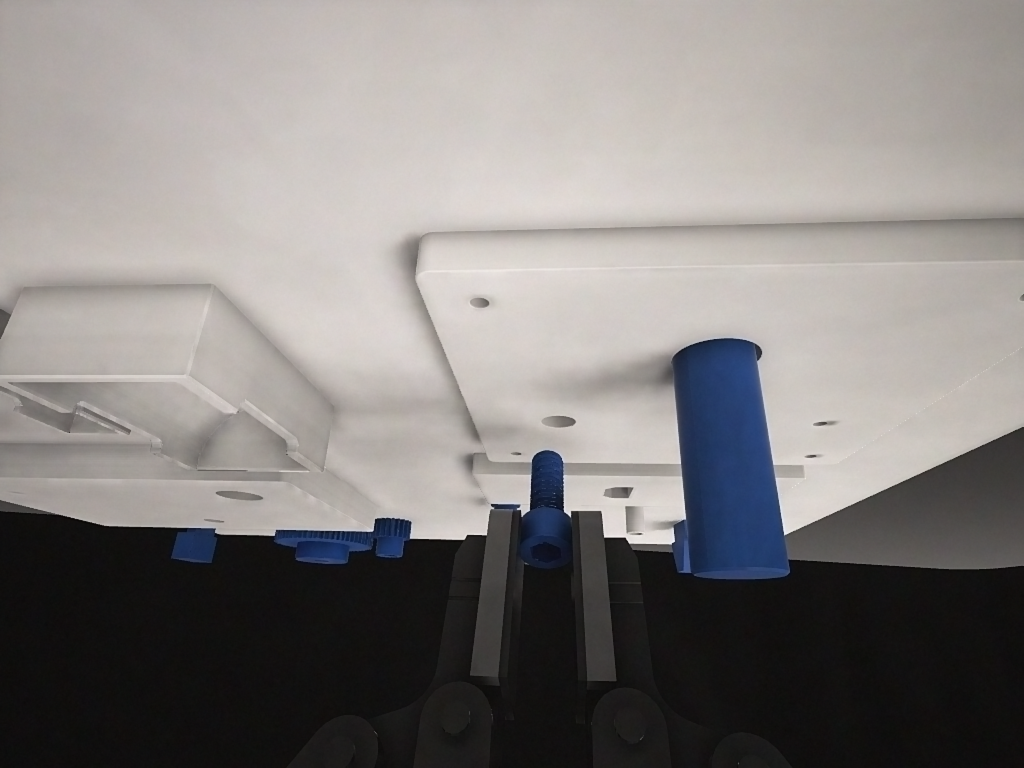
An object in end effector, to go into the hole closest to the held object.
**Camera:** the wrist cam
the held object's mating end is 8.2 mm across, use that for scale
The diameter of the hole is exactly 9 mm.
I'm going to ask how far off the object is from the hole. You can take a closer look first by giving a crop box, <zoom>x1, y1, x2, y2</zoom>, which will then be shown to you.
<zoom>500, 380, 720, 600</zoom>
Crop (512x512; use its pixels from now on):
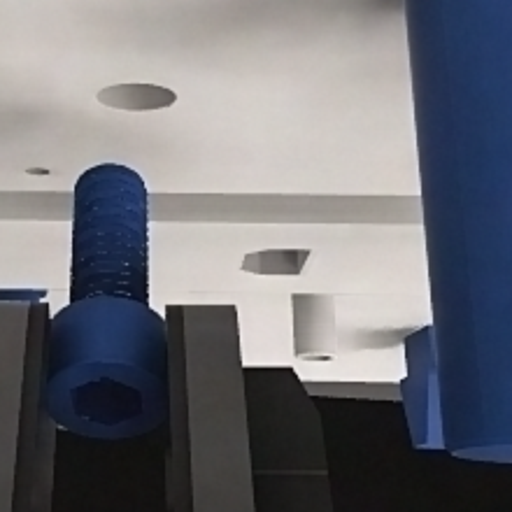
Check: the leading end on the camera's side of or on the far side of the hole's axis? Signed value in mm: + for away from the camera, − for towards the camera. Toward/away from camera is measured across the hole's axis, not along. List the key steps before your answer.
Leading end at (110, 189), hole at (135, 98)
Gap along the axis ≈ 10.4 mm
Pushed straight in, it lands at (111, 103)
Its miss has a component of 5.0 px away from the camera
Scale that way ≈ 2.94 px/mm
Offset = 5.0 / 2.94 = 1.7 mm
Answer: 1.7
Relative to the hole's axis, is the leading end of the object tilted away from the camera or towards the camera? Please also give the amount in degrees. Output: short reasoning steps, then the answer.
If it were straight, the object would be seen about 74° from end-on
It's seen about 47° from end-on
Its back end leans 74 - 47 = 27° towards the camera, so its leading end points away from the camera
Answer: away, 27°
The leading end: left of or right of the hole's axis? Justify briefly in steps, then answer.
Leading end at (110, 189), hole at (135, 98)
Gap along the axis ≈ 10.4 mm
Pushed straight in, it lands at (111, 103)
Its miss has a component of 24.4 px left
Scale that way ≈ 8.63 px/mm
Offset = 24.4 / 8.63 = 2.8 mm
Answer: left
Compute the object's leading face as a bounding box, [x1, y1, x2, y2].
[74, 163, 147, 214]
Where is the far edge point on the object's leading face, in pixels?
(110, 214)
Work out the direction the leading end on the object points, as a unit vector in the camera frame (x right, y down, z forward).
[0.06, -0.63, 0.78]
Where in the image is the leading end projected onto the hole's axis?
(135, 185)
